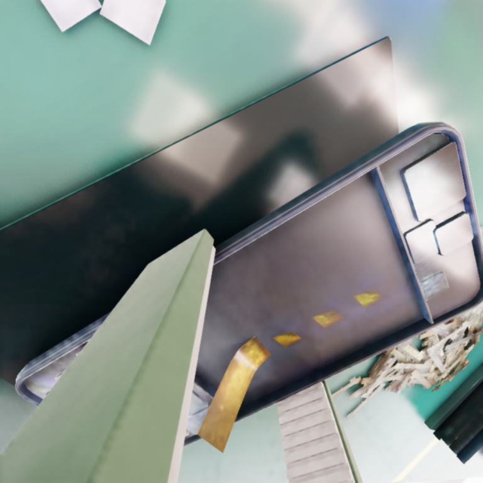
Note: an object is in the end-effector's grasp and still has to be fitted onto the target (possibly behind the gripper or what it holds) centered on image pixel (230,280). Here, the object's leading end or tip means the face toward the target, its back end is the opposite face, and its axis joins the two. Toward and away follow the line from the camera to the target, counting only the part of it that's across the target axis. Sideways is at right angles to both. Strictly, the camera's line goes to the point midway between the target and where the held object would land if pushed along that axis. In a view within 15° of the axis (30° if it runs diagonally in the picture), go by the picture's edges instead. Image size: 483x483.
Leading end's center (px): (250, 328)
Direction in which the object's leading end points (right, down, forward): [-0.09, -0.41, 0.91]
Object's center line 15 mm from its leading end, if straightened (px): (265, 358)

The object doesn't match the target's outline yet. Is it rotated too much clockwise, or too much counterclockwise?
It's rotated too much counterclockwise.

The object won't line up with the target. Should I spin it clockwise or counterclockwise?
Spin it 8° clockwise.

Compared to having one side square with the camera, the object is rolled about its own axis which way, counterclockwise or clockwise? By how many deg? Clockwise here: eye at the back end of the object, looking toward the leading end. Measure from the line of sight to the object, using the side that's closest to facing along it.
24° counterclockwise

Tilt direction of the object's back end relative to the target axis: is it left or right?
Left

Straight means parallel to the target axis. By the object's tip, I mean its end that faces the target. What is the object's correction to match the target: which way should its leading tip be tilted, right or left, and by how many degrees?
Left, 12 degrees

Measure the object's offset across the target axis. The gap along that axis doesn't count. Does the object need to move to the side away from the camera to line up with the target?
No

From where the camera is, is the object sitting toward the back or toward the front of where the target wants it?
back
